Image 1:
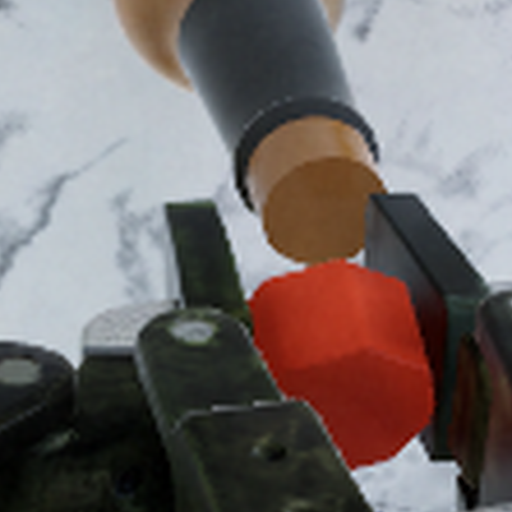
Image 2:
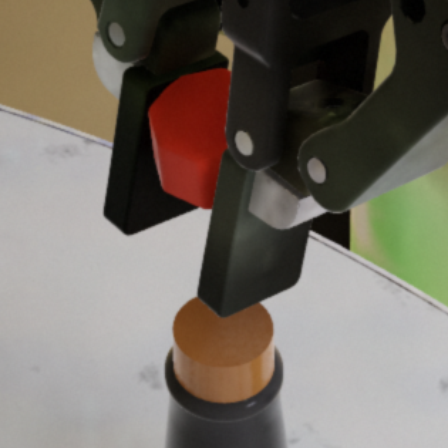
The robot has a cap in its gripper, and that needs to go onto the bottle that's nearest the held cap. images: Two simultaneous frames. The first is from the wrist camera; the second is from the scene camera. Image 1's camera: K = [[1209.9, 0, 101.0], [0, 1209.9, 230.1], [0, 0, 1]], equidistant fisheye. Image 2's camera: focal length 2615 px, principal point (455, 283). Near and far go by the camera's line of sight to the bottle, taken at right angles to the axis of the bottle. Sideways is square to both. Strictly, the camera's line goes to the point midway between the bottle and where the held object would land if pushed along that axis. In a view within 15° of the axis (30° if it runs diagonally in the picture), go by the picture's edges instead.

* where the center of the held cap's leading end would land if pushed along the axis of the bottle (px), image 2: (219, 285)
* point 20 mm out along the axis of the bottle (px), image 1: (356, 293)
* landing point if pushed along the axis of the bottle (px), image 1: (269, 179)
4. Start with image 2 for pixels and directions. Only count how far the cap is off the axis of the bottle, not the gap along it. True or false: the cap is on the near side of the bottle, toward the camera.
False
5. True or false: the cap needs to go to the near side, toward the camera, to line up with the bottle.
True
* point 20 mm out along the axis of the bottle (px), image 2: (222, 260)
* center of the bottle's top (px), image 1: (326, 213)
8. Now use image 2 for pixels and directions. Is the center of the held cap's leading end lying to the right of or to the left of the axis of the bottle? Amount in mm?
left, 0.8 mm
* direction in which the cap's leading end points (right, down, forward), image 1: [-0.06, -0.65, 0.75]
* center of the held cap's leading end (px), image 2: (218, 160)
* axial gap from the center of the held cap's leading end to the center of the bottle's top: 35.8 mm
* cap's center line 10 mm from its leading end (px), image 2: (213, 125)
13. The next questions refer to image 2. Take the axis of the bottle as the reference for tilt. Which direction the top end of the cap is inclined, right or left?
It is inclined to the left.
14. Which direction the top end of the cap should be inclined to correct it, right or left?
It should be inclined to the right.
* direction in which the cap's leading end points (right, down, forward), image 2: [0.02, 0.61, 0.79]
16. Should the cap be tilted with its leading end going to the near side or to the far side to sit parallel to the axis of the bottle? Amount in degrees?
near side, 4 degrees
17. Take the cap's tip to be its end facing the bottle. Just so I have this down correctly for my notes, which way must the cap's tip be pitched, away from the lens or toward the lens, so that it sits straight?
Toward
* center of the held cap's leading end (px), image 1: (319, 331)
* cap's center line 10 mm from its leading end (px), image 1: (335, 391)
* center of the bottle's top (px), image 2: (223, 328)
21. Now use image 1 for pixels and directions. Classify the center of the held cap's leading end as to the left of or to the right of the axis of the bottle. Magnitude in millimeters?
left, 6.3 mm
